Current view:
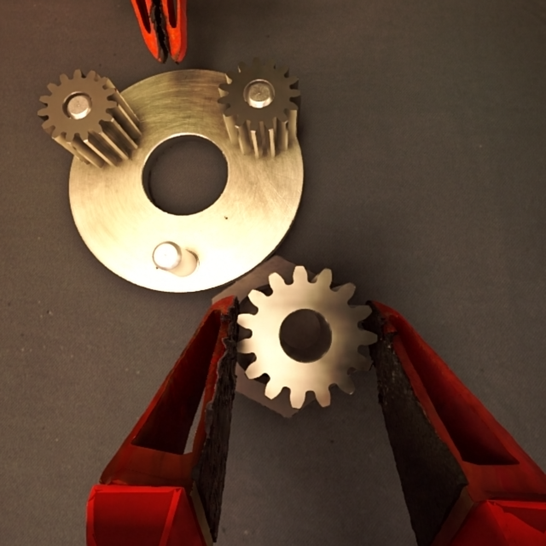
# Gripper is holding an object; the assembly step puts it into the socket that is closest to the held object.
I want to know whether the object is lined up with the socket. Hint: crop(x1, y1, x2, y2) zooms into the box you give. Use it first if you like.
crop(160, 210, 400, 450)
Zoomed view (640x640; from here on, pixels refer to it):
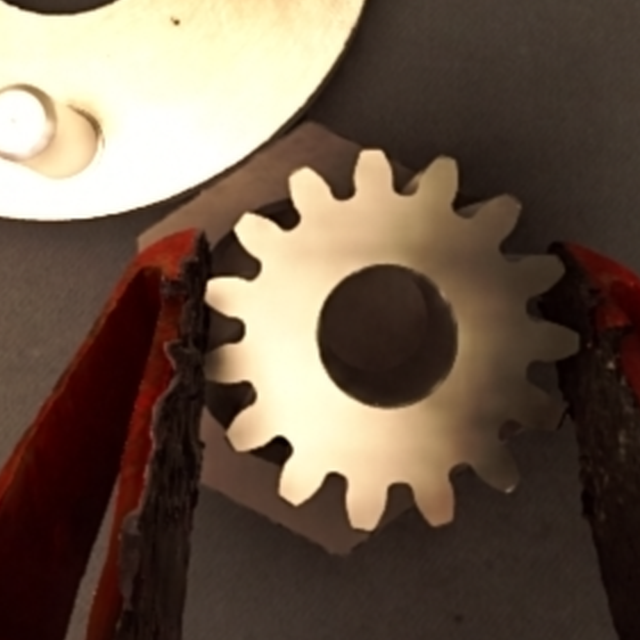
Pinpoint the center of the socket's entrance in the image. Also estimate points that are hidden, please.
(324, 329)
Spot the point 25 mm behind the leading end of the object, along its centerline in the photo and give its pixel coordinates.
(386, 335)
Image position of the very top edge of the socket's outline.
(324, 190)
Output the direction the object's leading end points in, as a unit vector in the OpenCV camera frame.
[0.04, 0.10, 0.99]
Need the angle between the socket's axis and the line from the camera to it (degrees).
3°
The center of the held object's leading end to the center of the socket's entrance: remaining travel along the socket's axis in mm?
Unclear from nearly end-on: about 1 to 15 mm. A side view would help.
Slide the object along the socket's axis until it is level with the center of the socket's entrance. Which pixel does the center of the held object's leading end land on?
(369, 313)
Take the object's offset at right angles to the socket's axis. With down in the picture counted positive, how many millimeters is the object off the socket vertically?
-2.6 mm
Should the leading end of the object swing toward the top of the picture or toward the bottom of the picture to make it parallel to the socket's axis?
Down
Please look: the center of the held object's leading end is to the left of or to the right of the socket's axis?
Right
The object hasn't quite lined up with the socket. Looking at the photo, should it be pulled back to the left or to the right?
It should be pulled back to the left.
